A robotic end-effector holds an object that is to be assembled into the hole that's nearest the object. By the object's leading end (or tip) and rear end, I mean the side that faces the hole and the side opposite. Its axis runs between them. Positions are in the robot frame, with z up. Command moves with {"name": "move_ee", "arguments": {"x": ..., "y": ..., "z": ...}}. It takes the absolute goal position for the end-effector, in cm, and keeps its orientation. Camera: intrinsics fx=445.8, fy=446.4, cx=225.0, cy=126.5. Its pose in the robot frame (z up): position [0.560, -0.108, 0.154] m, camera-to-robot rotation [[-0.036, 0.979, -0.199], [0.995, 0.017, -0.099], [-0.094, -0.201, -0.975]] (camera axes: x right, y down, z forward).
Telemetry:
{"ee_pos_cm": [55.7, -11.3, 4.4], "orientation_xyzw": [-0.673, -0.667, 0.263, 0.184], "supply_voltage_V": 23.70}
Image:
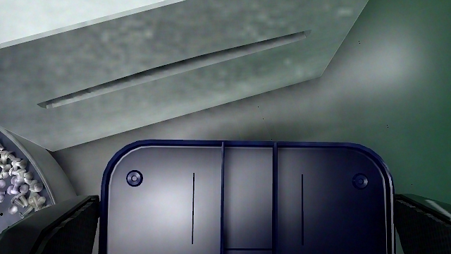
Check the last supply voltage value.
23.70 V
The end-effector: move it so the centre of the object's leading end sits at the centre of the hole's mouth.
{"name": "move_ee", "arguments": {"x": 53.9, "y": -13.1, "z": 4.4}}
